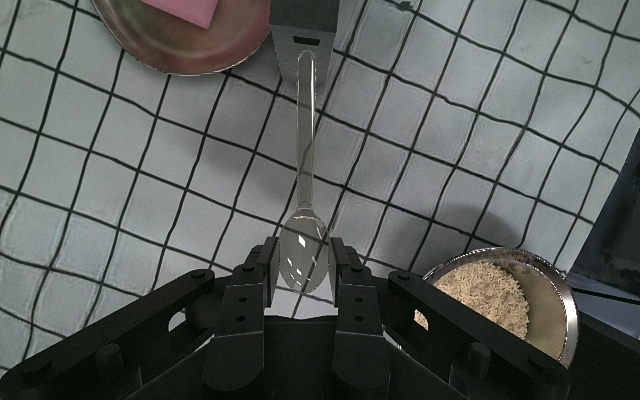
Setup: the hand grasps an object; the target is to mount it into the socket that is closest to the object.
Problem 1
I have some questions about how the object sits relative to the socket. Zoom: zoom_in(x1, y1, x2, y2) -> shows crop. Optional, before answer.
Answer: zoom_in(260, 30, 360, 130)
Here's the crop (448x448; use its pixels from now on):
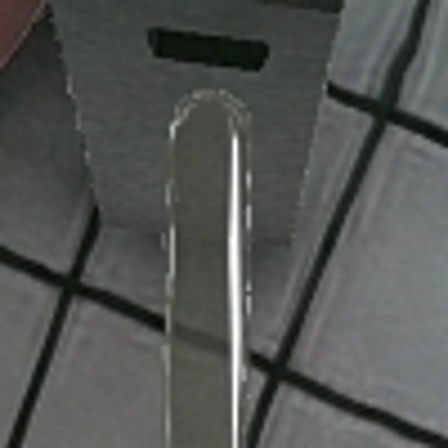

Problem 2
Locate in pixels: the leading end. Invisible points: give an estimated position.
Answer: [210, 93]

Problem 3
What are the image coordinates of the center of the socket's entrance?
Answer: [208, 50]

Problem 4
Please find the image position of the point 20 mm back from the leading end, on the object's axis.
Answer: [207, 267]

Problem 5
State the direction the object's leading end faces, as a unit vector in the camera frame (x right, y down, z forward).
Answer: [0.02, -0.99, -0.11]

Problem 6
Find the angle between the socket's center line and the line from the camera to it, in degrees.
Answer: 65

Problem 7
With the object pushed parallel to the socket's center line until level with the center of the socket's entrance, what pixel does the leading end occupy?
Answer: [213, 63]

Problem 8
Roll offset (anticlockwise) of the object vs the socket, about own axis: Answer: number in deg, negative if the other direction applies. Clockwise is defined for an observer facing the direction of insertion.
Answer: -1

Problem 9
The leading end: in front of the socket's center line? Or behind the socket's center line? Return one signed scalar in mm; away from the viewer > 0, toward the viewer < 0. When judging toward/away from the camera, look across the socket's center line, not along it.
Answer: 3.0

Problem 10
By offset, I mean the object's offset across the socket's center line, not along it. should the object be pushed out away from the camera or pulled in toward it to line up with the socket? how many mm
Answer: pulled in toward the camera, 3.0 mm

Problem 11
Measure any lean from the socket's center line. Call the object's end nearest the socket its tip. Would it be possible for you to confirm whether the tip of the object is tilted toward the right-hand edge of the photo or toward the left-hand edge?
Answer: It is tilted toward the left-hand edge.
